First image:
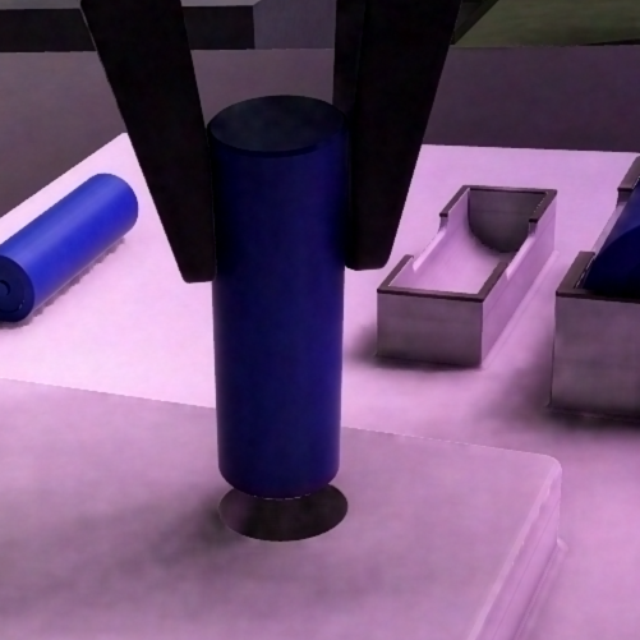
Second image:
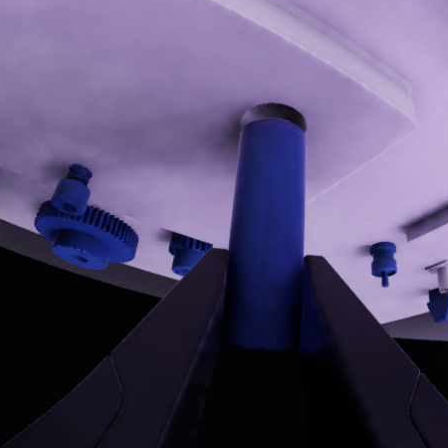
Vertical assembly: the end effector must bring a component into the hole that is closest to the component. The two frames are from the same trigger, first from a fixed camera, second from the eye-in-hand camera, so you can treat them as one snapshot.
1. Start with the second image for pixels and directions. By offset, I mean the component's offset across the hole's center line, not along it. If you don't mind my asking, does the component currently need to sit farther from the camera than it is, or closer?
farther
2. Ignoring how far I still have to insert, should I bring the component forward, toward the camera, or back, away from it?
I should bring it back.
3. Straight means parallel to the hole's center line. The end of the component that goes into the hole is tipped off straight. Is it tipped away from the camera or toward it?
toward
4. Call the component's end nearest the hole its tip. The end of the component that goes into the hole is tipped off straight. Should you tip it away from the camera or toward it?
away
